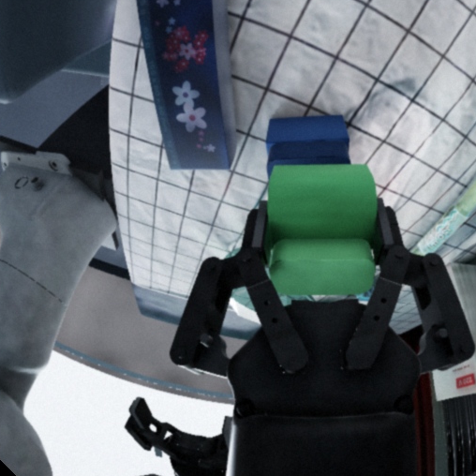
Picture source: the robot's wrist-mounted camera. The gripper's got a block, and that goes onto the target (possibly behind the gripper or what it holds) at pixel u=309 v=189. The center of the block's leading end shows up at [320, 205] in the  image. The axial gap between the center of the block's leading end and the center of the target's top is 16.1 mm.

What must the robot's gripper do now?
Tilt the block's back end 18° further from the camera, pivoting on its leading end. Shift the block 7.0 mm to the left and 1.2 mm nearer to the camera. Then guide it straight on.

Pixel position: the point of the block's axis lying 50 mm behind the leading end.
[322, 249]

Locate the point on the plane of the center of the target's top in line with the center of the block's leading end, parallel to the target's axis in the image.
[319, 190]

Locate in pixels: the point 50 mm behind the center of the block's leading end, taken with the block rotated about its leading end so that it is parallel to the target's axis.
[324, 267]
